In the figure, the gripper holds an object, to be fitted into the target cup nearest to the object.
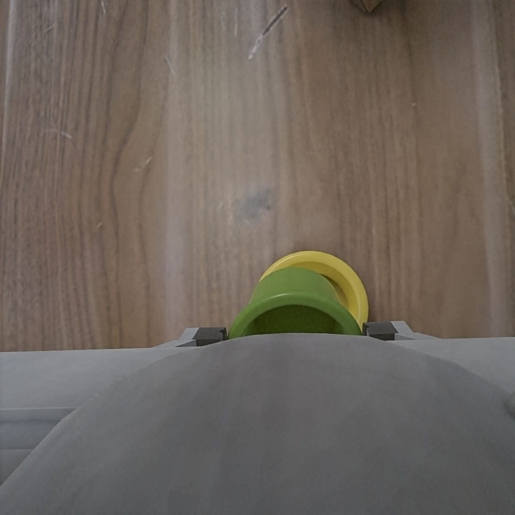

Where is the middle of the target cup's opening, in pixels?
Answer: (309, 308)
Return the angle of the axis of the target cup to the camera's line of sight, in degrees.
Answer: 2.1 deg
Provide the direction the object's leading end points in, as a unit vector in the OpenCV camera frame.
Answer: [0.06, -0.38, 0.92]
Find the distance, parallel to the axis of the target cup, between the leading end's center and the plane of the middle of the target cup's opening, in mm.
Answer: Unclear when looking along the axis: about 12 to 37 mm. A look from the side would help.
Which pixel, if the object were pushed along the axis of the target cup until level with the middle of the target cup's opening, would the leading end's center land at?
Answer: (296, 308)
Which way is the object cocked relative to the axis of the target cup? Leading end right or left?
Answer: left
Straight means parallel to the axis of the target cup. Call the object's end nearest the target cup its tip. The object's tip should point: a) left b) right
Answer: b
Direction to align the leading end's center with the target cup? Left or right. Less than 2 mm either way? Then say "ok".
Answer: right
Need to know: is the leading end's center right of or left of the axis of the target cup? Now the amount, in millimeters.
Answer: left, 6.0 mm
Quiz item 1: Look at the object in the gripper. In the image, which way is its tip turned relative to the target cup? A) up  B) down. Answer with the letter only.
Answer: A
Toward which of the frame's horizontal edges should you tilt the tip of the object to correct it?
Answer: Toward the bottom edge
